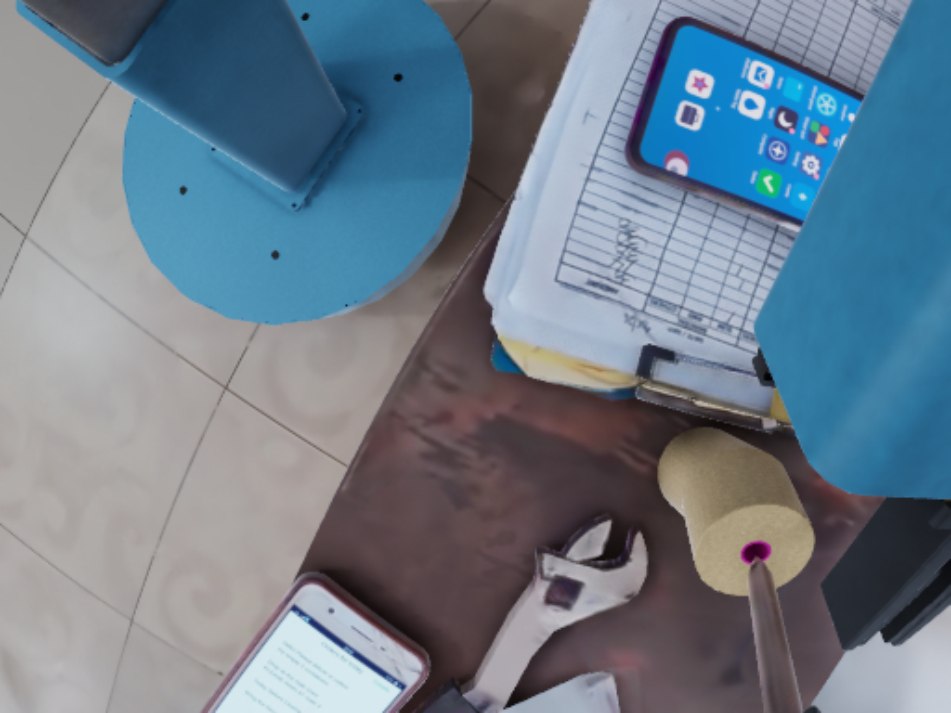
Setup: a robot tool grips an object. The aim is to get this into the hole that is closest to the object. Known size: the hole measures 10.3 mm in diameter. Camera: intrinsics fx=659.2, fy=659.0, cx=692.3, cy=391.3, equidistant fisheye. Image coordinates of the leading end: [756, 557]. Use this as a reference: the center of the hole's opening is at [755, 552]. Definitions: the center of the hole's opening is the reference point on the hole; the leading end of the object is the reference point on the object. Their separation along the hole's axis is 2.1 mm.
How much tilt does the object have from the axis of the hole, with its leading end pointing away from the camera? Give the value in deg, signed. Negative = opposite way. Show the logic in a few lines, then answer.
Leading end at [756, 557]
50 mm back along its center line: [766, 616]
If it were straight, that would be at [787, 651]
The difference has a component of 32.4 px closer to the camera
At about 1.83 px/mm, that's 32.4 / 1.83 = 17.7 mm
Its tail end leans asin(17.7 / 50) = 21° that way, so its leading end points farther from the camera
So: +21
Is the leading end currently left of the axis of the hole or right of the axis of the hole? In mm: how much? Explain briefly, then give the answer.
Leading end at [756, 557], hole at [755, 552]
Gap along the axis ≈ 2.1 mm
Pushed straight in, it lands at [754, 553]
Its miss has a component of 1.2 px left
Scale that way ≈ 2.5 px/mm
Offset = 1.2 / 2.5 = 0.5 mm
So: 0.5 mm left
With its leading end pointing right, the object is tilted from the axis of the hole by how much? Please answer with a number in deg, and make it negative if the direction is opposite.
+3
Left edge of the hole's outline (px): [743, 557]
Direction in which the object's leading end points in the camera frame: [0.02, -0.15, 0.99]
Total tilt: 21°
